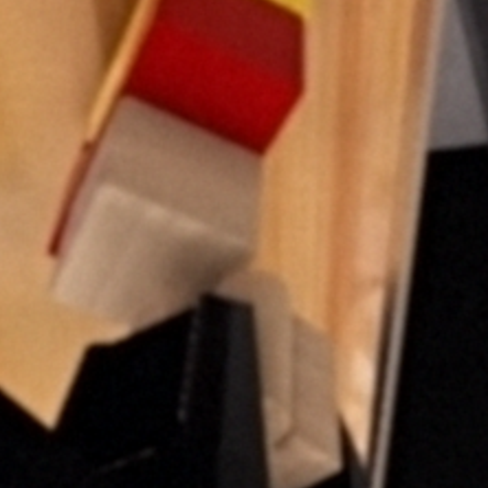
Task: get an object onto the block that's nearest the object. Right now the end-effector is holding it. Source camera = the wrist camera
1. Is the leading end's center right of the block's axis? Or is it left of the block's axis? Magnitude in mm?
15.5 mm right
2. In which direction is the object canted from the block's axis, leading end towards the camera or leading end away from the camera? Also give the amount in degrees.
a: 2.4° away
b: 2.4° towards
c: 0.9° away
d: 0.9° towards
b
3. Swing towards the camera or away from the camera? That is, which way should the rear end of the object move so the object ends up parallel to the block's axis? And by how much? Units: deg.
2.4° towards
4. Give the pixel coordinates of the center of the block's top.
(149, 278)
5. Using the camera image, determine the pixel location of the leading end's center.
(234, 329)
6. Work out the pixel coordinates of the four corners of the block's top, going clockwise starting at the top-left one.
(98, 186), (261, 253), (192, 356), (44, 302)
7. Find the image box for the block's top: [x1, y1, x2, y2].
[44, 186, 261, 356]
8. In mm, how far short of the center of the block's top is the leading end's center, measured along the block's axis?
10.5 mm
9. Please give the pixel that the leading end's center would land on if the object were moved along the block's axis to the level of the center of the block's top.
(237, 287)
